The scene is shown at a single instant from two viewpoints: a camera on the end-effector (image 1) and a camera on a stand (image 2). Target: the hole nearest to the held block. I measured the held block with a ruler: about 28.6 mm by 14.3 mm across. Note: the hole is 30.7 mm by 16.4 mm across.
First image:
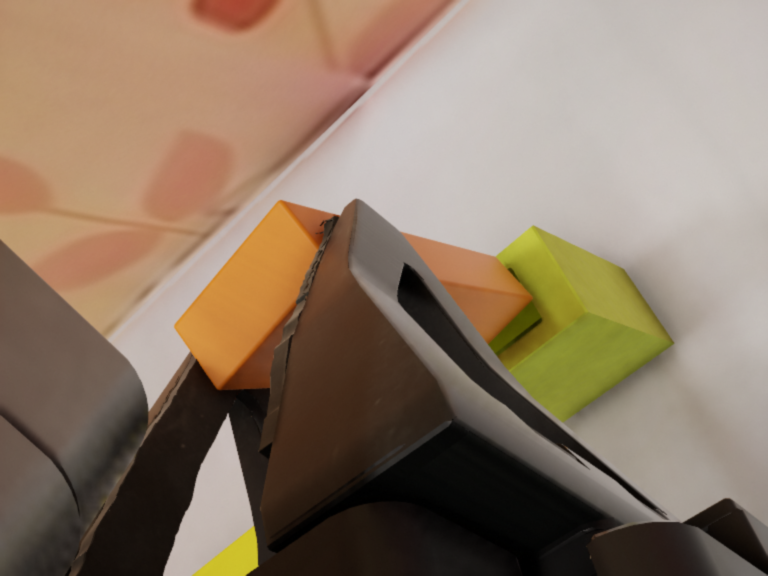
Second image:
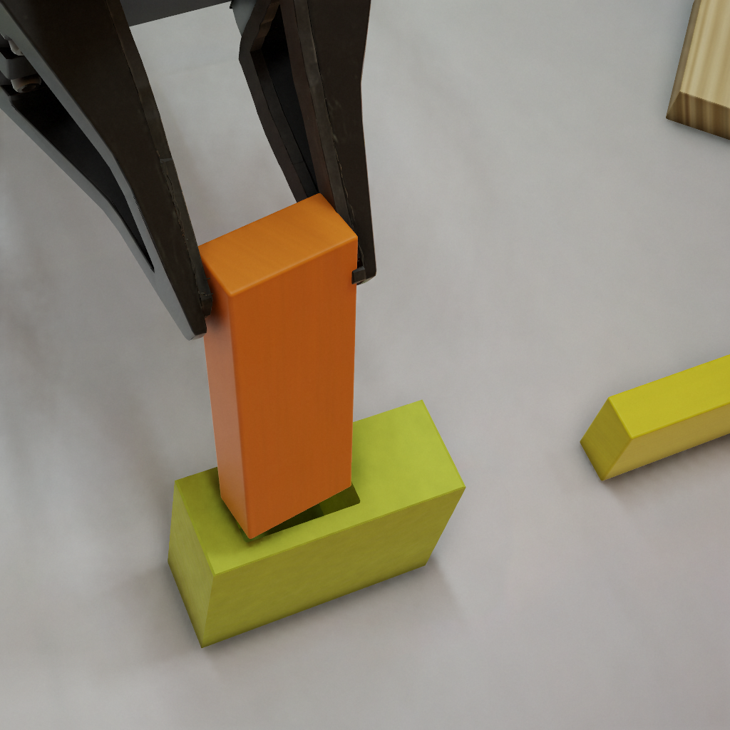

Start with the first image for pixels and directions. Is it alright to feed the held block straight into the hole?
No. Swing the held block's back end 4° toward the top of the picture and 10° away from the viewer, pivoting on its leading end. Twist it 8° clockwise, as seen from its back end. Move the held block 2.4 mm toward the bottom of the picture. Then slide it straight in.

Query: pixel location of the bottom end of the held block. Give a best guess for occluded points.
[473, 318]

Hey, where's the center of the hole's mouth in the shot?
[479, 330]

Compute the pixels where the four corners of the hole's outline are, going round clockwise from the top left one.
[420, 340], [510, 266], [543, 320], [448, 394]

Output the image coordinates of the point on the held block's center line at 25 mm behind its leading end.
[427, 314]

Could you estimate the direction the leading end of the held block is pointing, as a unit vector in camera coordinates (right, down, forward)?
[0.48, 0.07, 0.88]

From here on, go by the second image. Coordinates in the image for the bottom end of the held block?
[286, 491]

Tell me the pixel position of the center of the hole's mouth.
[291, 493]

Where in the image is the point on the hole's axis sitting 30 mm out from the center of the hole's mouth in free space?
[305, 439]

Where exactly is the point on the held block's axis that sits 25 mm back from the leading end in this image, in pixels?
[283, 432]

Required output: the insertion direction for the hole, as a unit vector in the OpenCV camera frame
[-0.15, 0.49, 0.86]

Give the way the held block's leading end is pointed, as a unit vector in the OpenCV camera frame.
[-0.02, 0.61, 0.79]

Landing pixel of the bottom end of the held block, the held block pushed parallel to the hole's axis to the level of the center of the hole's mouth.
[284, 500]

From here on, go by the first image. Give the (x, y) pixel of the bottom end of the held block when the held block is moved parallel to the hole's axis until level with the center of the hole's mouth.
[484, 321]
